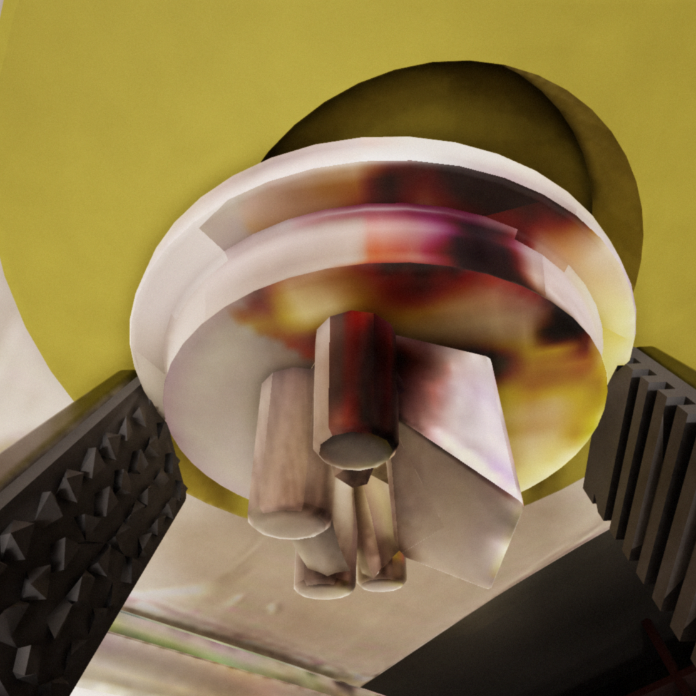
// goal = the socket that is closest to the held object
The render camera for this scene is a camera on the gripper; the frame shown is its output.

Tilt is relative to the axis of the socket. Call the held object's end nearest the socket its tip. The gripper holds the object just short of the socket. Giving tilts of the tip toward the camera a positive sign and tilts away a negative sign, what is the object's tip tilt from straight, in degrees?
+10°
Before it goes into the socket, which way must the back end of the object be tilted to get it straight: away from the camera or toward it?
The back end must be tilted 10° toward the camera.
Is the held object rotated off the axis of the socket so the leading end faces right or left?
Right
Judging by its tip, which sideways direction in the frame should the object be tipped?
Left
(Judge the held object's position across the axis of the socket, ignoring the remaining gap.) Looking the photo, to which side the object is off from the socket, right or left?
Left
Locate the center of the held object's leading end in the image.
[382, 370]
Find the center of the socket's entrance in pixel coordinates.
[434, 316]
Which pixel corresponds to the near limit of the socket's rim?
[365, 80]
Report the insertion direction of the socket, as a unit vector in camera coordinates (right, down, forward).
[-0.13, -0.64, 0.76]
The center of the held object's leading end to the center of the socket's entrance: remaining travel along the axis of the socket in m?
0.013 m
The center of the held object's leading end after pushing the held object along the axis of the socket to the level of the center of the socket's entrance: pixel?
[371, 325]
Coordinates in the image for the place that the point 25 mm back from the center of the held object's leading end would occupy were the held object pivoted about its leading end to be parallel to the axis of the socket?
[415, 505]
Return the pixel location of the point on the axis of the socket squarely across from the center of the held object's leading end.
[453, 359]
